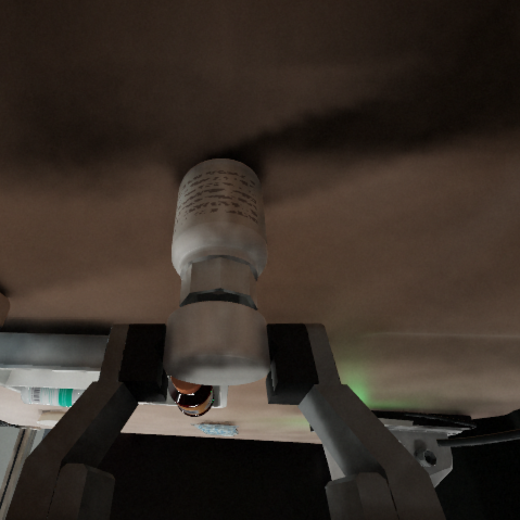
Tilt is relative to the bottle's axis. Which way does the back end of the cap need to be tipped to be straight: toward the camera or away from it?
The back end needs to be tipped away from the camera.

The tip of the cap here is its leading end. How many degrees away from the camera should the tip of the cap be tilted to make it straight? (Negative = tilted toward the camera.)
-2°
